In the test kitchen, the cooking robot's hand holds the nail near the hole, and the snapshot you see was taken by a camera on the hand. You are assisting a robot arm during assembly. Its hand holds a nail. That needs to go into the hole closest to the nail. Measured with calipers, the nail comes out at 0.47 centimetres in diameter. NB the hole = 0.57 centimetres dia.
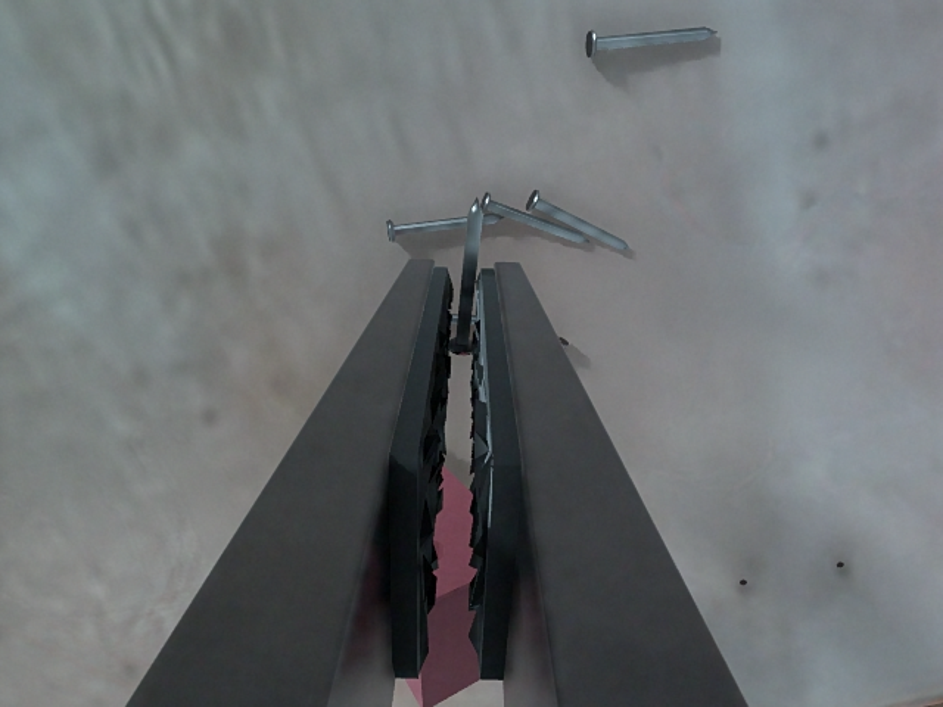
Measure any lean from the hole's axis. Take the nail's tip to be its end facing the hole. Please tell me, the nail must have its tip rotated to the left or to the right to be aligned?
To the right.
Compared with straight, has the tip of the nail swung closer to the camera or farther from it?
farther
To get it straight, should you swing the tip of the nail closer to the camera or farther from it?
closer
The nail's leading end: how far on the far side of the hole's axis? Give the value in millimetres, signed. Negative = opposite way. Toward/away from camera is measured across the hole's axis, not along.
9.2
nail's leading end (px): x=461, y=348
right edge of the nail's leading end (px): x=476, y=349
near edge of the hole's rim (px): x=427, y=564
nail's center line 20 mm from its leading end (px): x=474, y=225
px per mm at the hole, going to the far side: 4.3
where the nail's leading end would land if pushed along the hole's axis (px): x=465, y=513
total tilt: 12 degrees
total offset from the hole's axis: 11.3 mm
